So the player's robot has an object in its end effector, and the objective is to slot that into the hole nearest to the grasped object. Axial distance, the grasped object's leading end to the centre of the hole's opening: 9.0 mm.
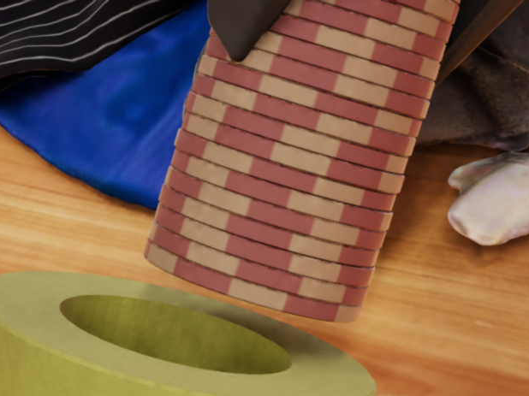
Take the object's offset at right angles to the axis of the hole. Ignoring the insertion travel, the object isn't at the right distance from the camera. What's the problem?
It's too far from the camera.
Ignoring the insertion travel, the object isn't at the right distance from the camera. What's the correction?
Bring it closer to the camera.
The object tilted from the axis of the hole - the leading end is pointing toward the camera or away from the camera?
toward
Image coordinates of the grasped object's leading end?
(250, 286)
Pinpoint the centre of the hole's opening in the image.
(176, 332)
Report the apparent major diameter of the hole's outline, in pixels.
240
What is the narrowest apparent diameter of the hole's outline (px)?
56
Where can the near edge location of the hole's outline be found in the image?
(166, 361)
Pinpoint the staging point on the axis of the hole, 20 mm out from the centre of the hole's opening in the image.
(204, 221)
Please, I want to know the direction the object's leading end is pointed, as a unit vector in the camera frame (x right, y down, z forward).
[-0.28, 0.94, 0.17]
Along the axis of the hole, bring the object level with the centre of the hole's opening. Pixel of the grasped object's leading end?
(237, 335)
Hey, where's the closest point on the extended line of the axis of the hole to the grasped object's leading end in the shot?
(188, 282)
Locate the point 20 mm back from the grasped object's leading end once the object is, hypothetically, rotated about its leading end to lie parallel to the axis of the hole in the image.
(278, 177)
